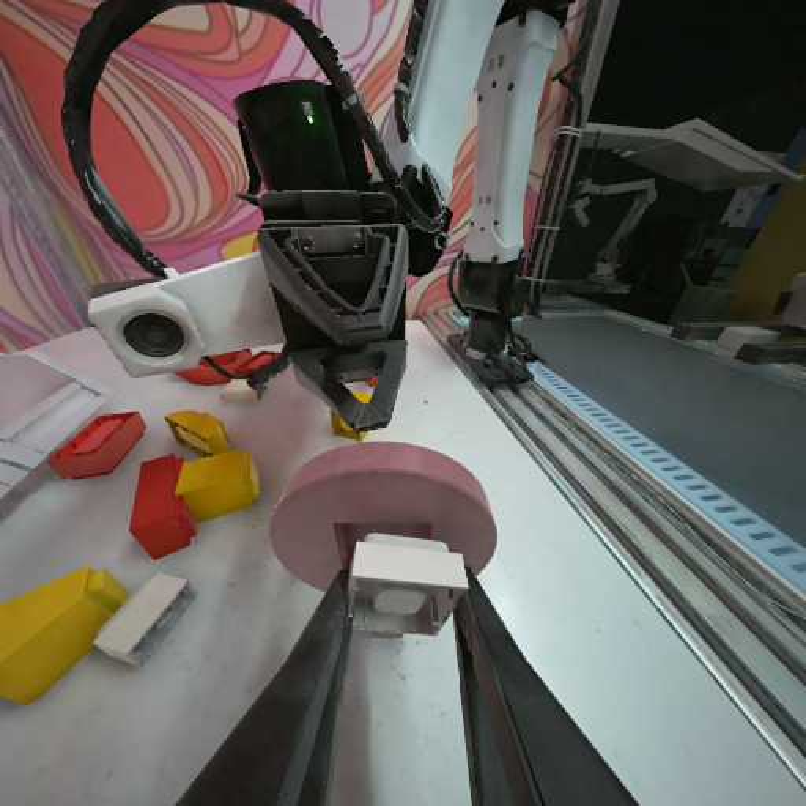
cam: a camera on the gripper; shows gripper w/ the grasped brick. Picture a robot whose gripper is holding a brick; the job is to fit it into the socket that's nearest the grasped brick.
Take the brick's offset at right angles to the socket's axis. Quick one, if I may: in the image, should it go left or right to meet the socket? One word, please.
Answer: left
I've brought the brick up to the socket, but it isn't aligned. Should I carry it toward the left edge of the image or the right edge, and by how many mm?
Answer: The left edge, 5.5 mm
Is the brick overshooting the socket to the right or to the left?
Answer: right
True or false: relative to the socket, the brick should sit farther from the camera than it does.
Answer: True
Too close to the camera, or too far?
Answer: Too close.
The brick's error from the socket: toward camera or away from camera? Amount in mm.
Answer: Toward camera, 4.6 mm.
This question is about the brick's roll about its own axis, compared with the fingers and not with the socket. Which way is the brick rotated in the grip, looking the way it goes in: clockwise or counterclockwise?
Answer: clockwise
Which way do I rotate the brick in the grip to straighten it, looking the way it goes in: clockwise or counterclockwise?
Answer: counterclockwise
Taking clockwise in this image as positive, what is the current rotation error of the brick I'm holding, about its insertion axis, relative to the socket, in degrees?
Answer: +11.9°
